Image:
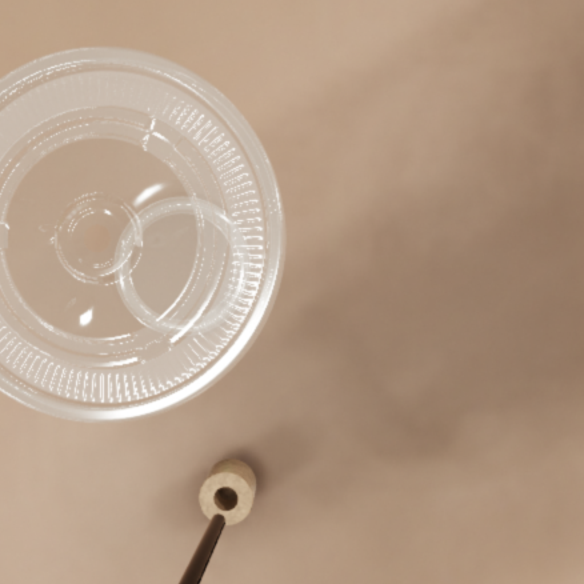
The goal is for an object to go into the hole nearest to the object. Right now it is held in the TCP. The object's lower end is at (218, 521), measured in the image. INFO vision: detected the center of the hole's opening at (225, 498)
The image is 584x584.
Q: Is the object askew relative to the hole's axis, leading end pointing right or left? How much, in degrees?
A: right, 2°
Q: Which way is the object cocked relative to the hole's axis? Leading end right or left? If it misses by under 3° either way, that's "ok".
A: ok
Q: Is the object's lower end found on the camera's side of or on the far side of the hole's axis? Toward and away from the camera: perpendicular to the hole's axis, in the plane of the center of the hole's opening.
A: camera's side
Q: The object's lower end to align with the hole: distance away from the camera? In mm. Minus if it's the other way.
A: +1.7
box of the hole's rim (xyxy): [213, 486, 237, 510]
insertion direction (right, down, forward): [0.12, -0.06, 0.99]
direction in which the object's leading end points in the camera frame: [0.15, -0.04, 0.99]
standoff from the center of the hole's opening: 35.5 mm
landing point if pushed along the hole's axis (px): (227, 495)
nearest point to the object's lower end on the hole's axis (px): (216, 524)
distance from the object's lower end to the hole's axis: 1.7 mm
